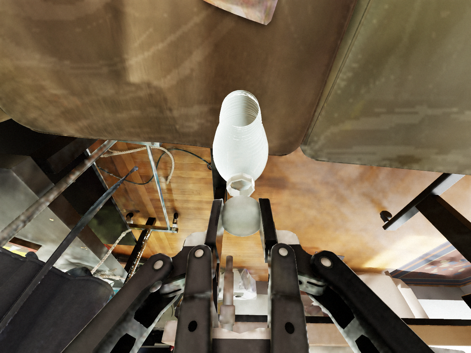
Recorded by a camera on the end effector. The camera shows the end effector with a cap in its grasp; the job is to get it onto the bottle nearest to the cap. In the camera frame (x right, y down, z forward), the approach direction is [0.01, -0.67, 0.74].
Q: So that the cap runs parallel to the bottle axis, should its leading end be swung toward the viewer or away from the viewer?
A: Toward

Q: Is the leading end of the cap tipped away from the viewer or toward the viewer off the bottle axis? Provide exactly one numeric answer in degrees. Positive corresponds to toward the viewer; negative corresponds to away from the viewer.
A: -13

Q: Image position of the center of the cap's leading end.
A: [241, 211]

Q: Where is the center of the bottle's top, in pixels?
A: [240, 189]

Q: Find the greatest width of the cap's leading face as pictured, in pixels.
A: 39

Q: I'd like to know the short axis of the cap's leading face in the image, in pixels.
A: 30

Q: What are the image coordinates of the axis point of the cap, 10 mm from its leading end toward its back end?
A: [241, 220]

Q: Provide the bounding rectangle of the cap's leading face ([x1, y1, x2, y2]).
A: [222, 195, 261, 225]

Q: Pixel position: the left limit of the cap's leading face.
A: [222, 211]

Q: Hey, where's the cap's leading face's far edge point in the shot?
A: [242, 225]

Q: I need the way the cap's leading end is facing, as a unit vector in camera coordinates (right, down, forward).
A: [0.04, -0.48, 0.88]

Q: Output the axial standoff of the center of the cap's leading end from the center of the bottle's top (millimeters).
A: 24.5

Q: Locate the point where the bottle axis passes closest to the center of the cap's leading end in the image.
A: [240, 212]

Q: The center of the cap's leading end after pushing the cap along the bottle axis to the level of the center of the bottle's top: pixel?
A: [241, 187]

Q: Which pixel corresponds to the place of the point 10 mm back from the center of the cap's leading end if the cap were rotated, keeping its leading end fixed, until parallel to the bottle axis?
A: [242, 222]

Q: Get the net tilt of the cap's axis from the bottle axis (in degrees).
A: 13
